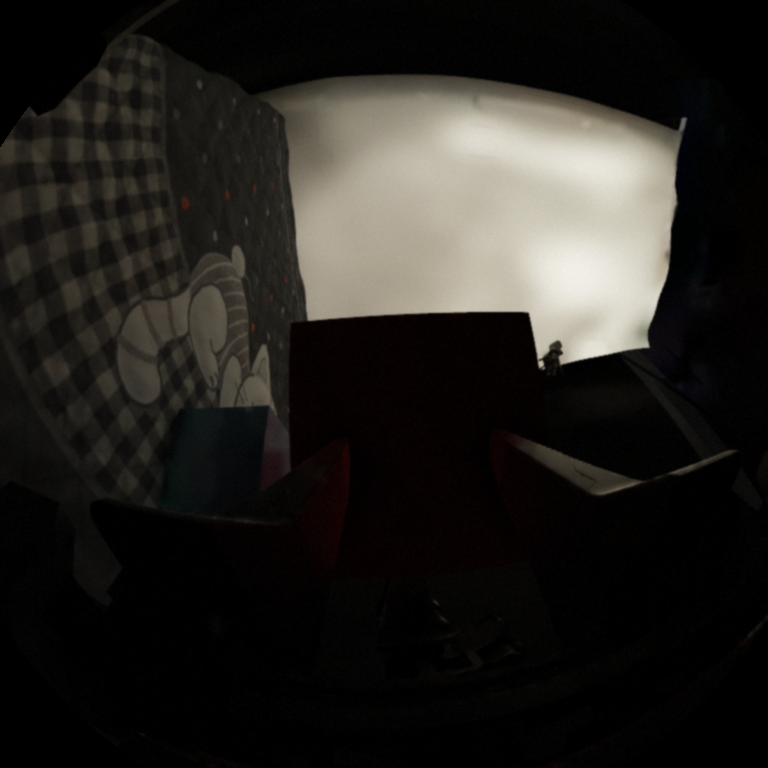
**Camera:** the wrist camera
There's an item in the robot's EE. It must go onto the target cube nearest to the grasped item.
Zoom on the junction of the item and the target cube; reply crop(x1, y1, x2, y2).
crop(210, 240, 550, 580)
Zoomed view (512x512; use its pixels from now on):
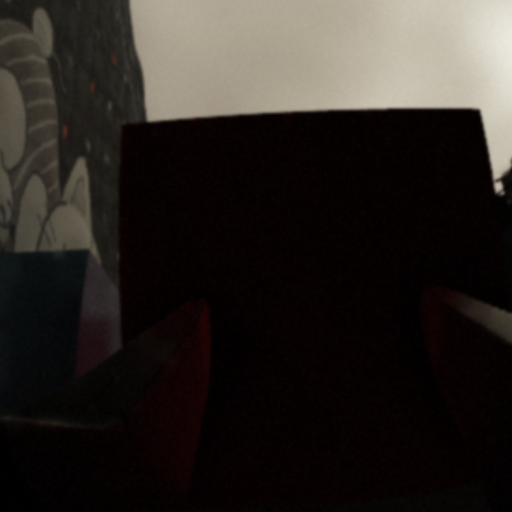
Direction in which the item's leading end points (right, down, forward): [-1.00, 0.05, 0.01]
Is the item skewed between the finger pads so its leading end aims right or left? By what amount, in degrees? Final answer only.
Left, 89 degrees
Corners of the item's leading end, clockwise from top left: (120, 123), (185, 207), (194, 424), (132, 509)
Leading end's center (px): (163, 316)
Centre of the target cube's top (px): (107, 353)
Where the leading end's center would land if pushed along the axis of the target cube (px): (97, 317)
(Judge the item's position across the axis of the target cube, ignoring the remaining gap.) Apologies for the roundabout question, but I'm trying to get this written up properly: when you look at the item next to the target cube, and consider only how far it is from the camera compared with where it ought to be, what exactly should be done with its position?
Move it farther from the camera
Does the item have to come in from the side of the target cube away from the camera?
No
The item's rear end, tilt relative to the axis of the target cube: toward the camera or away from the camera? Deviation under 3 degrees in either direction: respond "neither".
neither
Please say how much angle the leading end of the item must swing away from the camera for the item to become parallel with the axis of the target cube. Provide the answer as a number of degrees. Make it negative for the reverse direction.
-1
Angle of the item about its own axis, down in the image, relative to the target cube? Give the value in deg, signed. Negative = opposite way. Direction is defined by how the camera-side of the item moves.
20
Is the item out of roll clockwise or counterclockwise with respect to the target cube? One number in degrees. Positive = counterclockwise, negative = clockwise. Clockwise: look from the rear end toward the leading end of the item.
20
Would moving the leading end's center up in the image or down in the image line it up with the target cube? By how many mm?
Down, 14 mm
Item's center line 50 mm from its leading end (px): (307, 309)
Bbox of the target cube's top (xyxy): [71, 247, 132, 439]
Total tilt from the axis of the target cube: 1 degree
